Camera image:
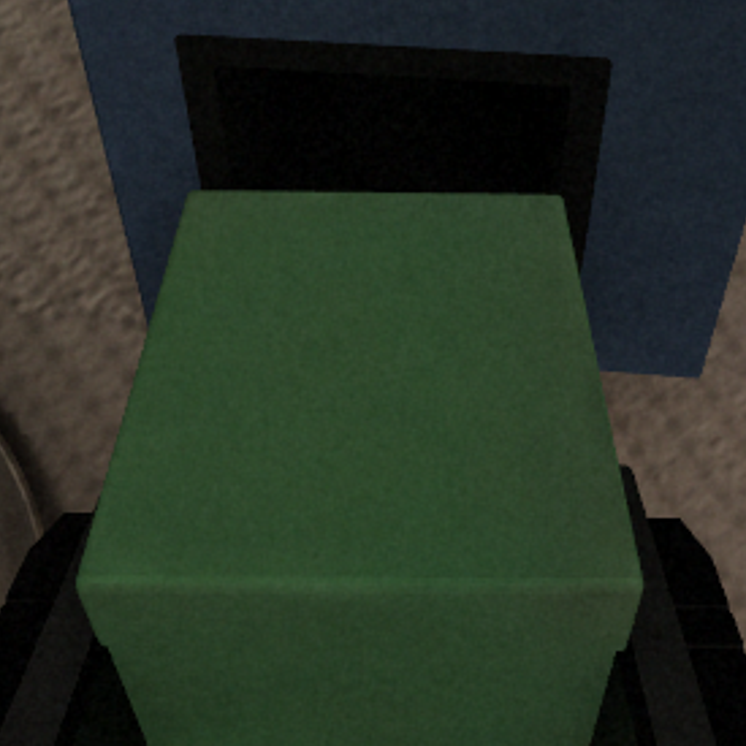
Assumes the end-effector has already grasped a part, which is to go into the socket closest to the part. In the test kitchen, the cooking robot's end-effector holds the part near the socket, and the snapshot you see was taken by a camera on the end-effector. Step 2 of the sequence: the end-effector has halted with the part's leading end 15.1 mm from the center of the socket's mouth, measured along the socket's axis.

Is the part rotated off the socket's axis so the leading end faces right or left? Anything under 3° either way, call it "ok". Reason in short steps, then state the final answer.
Leading end at [380, 314]
30 mm back along its center line: [370, 517]
If it were straight, that would be at [351, 515]
The difference has a component of 19.4 px right
At about 8.39 px/mm, that's 19.4 / 8.39 = 2.3 mm
Its back end leans asin(2.3 / 30) = 4° that way, so its leading end points left
Answer: left

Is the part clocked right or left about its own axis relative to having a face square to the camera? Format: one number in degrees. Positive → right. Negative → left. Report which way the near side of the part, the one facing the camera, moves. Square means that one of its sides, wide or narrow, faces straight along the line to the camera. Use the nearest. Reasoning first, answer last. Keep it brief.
Across its leading end, its midline runs from [211, 313] to [550, 316]
Square to the camera, that would run from [210, 307] to [549, 322]
So it's rolled about 3° left
Answer: -3

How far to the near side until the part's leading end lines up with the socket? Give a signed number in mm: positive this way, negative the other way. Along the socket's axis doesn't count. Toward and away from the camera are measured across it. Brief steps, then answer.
Leading end at [380, 314], socket at [392, 208]
Gap along the axis ≈ 15.1 mm
Pushed straight in, it lands at [391, 240]
Its miss has a component of 32.2 px to the far side
Scale that way ≈ 4.5 px/mm
Offset = 32.2 / 4.5 = 7.2 mm
Answer: +7.2

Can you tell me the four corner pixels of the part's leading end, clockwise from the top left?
[187, 187], [566, 189], [537, 418], [231, 415]

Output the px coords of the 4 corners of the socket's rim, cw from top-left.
[213, 65], [572, 84], [541, 328], [249, 306]

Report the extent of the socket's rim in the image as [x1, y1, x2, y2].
[213, 65, 572, 328]

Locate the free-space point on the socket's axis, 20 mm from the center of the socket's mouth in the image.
[376, 308]

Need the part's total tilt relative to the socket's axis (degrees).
4°
